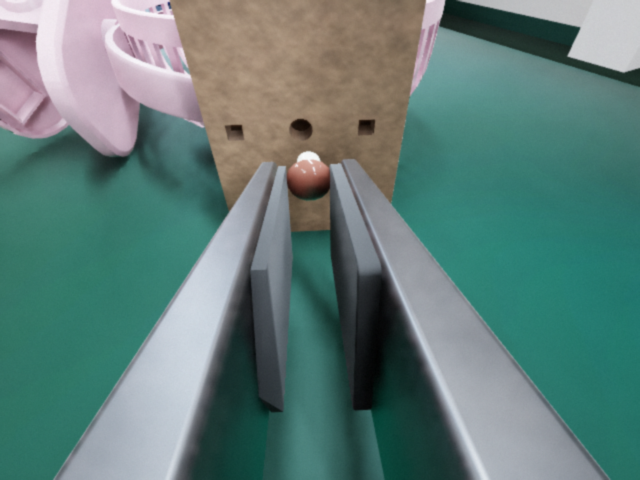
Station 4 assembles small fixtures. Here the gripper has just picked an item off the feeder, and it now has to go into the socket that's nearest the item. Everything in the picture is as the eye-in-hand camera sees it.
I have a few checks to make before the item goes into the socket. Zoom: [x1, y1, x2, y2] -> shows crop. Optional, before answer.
[250, 100, 380, 230]
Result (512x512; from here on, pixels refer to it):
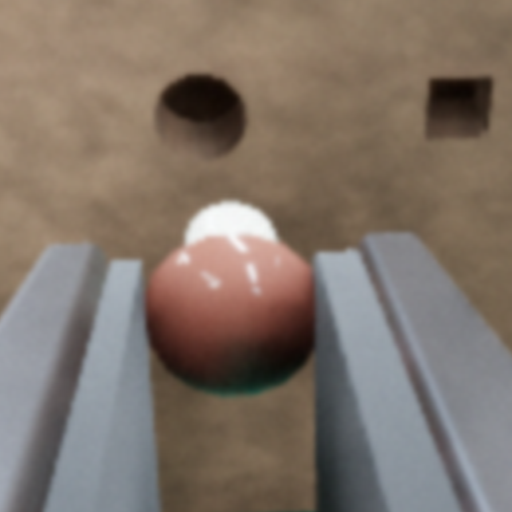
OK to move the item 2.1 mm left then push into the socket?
Yes. It's already straight, so go ahead.
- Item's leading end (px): (230, 244)
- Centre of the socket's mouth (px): (200, 119)
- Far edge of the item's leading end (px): (231, 284)
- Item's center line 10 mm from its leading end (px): (234, 322)
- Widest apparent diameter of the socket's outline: 93 px
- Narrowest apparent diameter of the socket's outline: 86 px
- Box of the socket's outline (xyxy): [154, 75, 246, 161]
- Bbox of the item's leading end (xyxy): [185, 203, 276, 283]
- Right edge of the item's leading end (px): (277, 243)
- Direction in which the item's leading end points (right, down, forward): [-0.05, -0.70, 0.71]
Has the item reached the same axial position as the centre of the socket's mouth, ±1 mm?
No
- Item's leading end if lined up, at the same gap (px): (202, 244)
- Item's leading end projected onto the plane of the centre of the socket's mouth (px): (225, 119)
